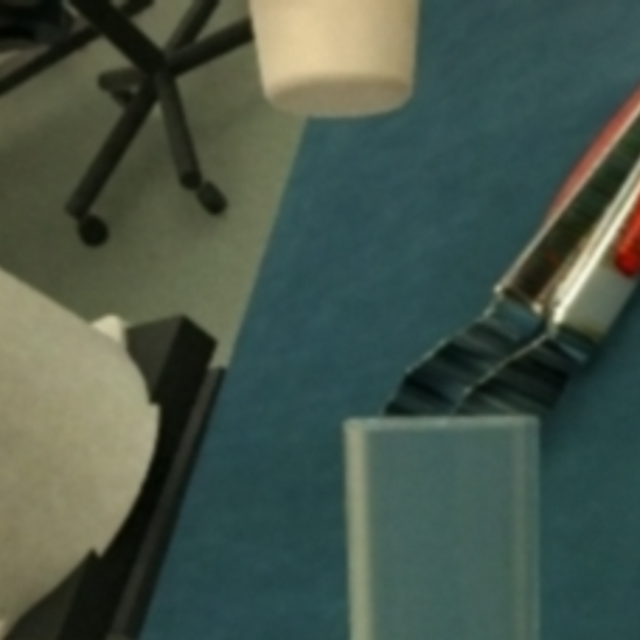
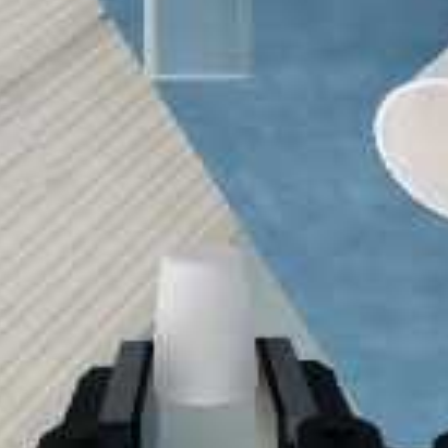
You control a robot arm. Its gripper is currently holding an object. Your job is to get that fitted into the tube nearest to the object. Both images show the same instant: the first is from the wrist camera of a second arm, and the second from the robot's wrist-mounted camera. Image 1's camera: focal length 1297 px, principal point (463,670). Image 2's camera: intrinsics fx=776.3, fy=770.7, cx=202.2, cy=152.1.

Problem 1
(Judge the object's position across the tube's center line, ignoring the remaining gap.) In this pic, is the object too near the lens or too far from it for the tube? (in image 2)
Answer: Too near

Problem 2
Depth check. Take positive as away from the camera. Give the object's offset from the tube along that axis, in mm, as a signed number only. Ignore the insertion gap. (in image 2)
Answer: -10

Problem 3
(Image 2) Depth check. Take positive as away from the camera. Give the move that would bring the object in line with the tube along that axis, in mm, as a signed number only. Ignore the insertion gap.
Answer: +10
